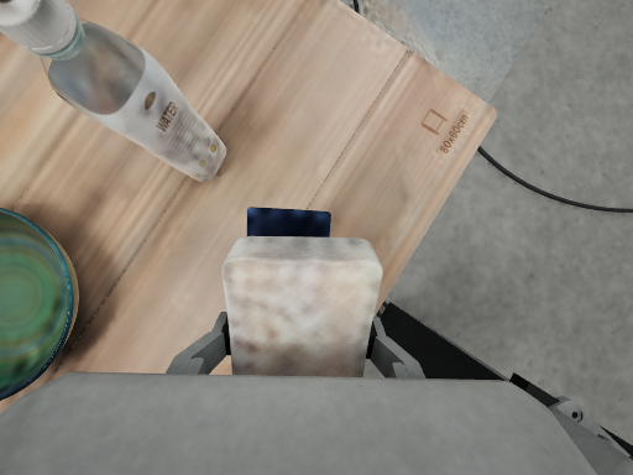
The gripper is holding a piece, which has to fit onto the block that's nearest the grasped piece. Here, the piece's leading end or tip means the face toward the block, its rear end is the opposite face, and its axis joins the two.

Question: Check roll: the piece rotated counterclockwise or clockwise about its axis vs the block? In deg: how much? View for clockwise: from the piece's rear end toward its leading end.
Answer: 0°

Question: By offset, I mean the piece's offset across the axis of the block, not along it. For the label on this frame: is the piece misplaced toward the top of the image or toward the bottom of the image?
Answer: Bottom

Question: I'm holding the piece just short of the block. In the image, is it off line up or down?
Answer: down

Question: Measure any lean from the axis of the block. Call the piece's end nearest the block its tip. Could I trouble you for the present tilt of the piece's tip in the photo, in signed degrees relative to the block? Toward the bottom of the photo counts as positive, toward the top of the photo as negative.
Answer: -26°

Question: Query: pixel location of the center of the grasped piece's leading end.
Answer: (300, 320)

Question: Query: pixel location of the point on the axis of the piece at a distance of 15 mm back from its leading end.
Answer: (299, 339)

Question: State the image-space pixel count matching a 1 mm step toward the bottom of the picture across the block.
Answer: 1.4

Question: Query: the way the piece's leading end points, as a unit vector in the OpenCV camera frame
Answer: [-0.04, -0.43, 0.90]

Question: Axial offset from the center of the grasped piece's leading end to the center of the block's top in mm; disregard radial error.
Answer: Can't tell exactly from nearly end-on: about 20 to 40 mm. A side view would help.

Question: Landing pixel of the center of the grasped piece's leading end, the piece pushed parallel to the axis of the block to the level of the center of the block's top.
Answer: (300, 308)
